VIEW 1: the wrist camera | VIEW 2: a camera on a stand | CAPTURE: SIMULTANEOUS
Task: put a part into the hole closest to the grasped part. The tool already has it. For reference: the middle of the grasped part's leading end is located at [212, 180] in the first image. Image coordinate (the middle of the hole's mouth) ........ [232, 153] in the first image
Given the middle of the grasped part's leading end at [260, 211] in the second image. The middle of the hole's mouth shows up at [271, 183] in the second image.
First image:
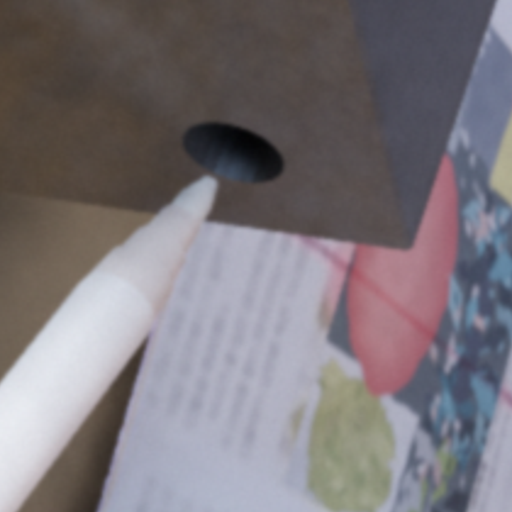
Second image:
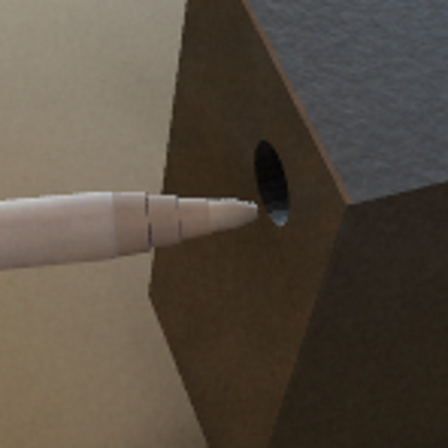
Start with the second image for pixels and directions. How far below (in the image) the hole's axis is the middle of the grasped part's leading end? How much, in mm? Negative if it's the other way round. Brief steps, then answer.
Leading end at [260, 211], hole at [271, 183]
Gap along the axis ≈ 1.9 mm
Pushed straight in, it lands at [275, 207]
Its miss has a component of 24.9 px toward the bottom of the picture
Scale that way ≈ 8.61 px/mm
Offset = 24.9 / 8.61 = 2.9 mm
So: 2.9

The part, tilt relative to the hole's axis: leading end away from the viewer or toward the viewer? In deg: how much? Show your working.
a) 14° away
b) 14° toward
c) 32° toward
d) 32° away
If it were straight, the part would be seen about 71° from end-on
It's seen about 85° from end-on
Its tail end leans 85 - 71 = 14° away from the viewer, so its leading end points toward the viewer
So: b

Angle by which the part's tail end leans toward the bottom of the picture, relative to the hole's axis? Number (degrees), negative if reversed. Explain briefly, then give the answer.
Leading end at [260, 211]
30 mm back along its center line: [4, 235]
If it were straight, that would be at [11, 271]
The difference has a component of 36.7 px toward the top of the picture
At about 8.82 px/mm, that's 36.7 / 8.82 = 4.2 mm
Its tail end leans asin(4.2 / 30) = 8° that way, so its leading end points toward the bottom of the picture
So: -8
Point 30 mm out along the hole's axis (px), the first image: [122, 432]
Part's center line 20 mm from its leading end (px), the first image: [102, 323]
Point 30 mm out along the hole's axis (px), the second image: [23, 241]
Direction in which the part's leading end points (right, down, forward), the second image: [1.00, -0.09, 0.00]
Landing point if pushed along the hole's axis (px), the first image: [218, 163]
